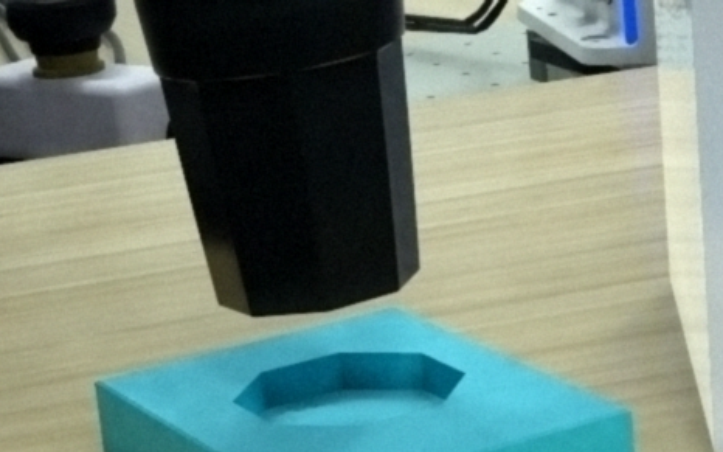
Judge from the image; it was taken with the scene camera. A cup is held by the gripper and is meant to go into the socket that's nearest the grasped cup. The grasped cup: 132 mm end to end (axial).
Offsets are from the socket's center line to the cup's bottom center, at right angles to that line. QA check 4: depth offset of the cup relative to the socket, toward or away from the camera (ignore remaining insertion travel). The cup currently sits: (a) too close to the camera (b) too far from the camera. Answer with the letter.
b

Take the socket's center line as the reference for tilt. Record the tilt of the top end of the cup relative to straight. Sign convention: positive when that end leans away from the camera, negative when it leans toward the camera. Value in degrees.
2°

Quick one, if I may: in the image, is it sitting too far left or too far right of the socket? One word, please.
left

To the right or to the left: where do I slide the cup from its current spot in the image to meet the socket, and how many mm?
To the right, 5 mm

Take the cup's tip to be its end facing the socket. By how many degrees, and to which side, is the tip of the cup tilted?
4° to the right

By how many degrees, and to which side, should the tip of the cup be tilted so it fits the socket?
4° to the left
